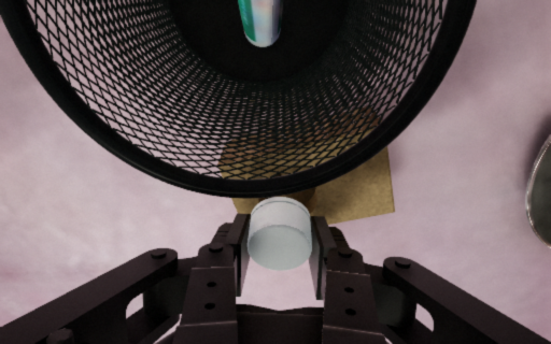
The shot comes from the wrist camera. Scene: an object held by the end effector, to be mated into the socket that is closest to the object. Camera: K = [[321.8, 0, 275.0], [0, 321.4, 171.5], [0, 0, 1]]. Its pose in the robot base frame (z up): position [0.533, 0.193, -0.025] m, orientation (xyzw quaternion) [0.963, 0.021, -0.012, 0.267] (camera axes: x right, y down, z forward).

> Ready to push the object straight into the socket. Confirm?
No. Swing the object's rear end 2° to the near side, pivoting on its leading end. Move the object 3.7 mm right and 5.7 mm to the near side. Then push it straight in.

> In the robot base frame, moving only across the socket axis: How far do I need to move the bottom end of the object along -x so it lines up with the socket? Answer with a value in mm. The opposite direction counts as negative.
-3.5

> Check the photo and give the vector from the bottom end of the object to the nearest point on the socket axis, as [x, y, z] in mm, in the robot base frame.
[3.5, 5.9, 0.0]

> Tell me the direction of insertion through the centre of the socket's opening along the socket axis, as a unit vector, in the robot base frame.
[0.00, 0.00, -1.00]

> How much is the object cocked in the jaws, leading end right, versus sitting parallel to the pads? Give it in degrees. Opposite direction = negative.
0

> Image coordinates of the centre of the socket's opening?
[288, 198]

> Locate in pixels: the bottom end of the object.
[280, 220]

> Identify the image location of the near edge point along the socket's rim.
[288, 173]

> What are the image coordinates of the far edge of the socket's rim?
[287, 221]

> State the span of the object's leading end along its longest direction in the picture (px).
60 px

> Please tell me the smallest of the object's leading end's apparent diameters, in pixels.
46 px

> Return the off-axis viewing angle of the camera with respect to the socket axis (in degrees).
36°

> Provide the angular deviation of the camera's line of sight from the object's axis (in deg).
42°

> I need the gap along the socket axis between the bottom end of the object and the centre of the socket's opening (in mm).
10.6 mm

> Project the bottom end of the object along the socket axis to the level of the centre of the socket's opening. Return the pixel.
[280, 207]

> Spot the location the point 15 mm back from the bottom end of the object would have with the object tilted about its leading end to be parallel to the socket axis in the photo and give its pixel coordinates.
[279, 241]

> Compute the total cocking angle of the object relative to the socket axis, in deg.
2°
